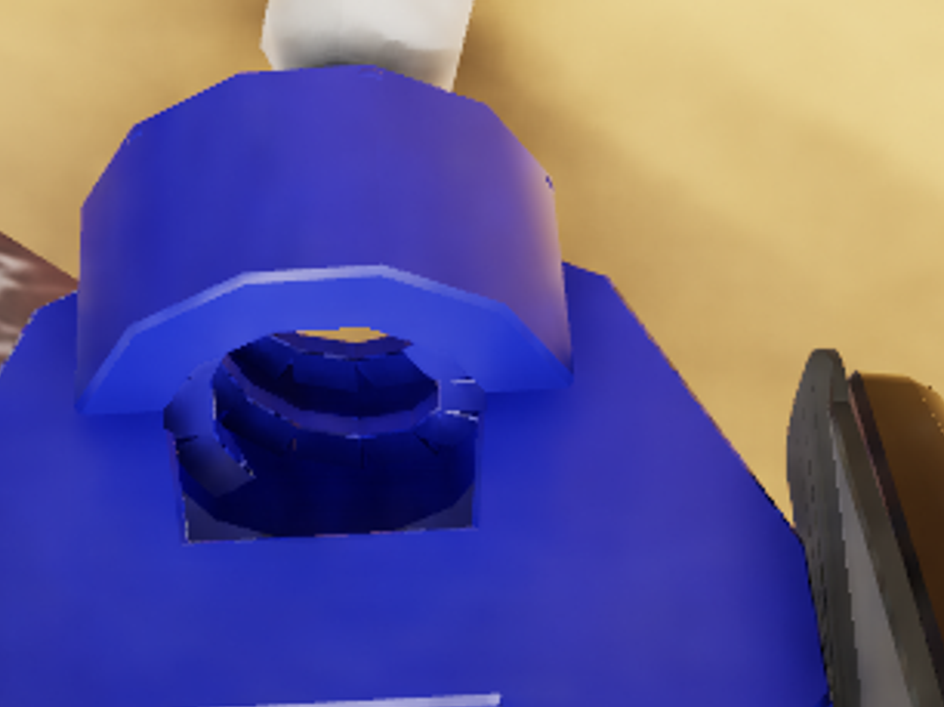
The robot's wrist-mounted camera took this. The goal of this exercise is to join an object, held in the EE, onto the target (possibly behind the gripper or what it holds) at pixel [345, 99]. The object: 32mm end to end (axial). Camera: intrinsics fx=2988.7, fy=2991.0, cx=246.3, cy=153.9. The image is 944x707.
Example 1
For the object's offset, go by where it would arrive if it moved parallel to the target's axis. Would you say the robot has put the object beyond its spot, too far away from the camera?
Yes
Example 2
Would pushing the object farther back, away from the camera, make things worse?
Yes
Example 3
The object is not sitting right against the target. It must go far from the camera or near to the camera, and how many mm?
Near to the camera, by 5 mm.
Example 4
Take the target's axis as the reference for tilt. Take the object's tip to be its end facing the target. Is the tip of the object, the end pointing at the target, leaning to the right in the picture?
No
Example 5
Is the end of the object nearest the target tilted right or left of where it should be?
left
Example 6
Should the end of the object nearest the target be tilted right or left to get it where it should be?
right
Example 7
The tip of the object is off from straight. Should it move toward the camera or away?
toward
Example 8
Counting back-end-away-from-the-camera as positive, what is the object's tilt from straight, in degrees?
-5 degrees
